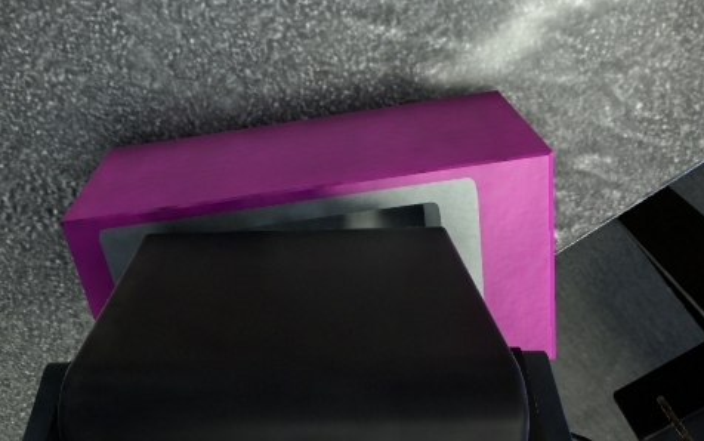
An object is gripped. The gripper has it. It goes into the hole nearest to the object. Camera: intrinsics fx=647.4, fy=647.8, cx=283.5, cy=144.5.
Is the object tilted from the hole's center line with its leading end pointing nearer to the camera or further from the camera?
Further
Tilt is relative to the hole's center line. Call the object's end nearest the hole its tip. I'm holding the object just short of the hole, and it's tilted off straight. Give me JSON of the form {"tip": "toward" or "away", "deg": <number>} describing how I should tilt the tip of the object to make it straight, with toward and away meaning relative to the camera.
{"tip": "toward", "deg": 7.2}
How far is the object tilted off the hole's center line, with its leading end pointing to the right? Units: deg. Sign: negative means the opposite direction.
0.6
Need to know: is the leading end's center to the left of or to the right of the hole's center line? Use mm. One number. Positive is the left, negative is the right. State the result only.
0
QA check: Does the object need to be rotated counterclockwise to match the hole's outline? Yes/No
Yes
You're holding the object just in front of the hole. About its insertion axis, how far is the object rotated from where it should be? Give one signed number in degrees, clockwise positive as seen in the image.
+7.3°
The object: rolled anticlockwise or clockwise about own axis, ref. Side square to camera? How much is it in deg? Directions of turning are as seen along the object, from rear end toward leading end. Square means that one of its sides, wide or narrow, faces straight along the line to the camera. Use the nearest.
Anticlockwise, 3.1°
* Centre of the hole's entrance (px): (298, 293)
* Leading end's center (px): (297, 305)
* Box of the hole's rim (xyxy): [137, 200, 451, 374]
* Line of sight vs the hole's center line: 35.7°
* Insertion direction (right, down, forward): [0.02, -0.39, 0.92]
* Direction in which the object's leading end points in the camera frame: [0.03, -0.27, 0.96]
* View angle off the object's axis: 29.6°
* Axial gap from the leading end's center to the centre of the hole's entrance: 4 mm
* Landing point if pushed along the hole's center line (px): (297, 296)
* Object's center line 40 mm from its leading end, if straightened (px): (297, 439)
